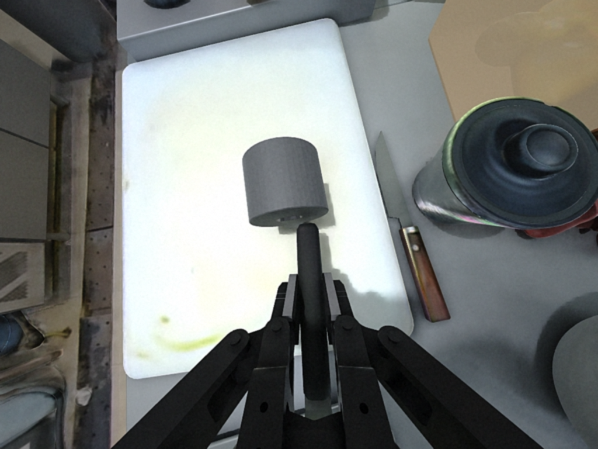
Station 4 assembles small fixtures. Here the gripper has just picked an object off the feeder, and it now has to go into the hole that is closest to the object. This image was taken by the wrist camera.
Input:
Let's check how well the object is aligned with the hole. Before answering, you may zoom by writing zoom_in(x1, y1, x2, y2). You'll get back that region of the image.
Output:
zoom_in(250, 200, 380, 330)
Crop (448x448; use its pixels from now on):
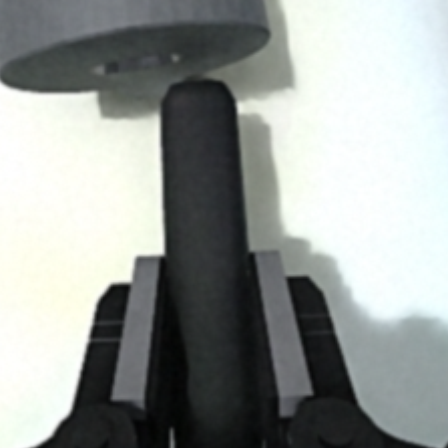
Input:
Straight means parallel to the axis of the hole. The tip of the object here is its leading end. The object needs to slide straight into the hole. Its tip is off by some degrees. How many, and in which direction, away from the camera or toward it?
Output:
15 degrees, away from the camera.
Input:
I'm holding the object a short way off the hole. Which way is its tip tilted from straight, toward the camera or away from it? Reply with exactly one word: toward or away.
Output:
away
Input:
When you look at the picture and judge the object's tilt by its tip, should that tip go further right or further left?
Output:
The tip should go further left.
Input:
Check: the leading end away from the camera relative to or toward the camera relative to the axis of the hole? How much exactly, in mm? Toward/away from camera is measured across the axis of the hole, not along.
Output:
Away, 2 mm
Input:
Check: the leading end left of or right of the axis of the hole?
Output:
Right
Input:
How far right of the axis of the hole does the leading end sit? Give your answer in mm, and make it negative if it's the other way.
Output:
13
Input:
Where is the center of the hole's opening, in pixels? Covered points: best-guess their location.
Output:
[136, 64]
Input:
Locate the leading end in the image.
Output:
[196, 84]
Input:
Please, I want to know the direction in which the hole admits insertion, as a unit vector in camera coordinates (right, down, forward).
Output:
[-0.16, -0.97, 0.16]
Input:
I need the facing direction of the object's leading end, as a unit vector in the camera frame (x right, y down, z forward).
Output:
[-0.04, -0.91, 0.40]
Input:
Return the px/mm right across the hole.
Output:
4.4
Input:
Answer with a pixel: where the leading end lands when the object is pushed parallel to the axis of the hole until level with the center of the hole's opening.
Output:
[192, 57]
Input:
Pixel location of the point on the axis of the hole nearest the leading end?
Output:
[141, 91]
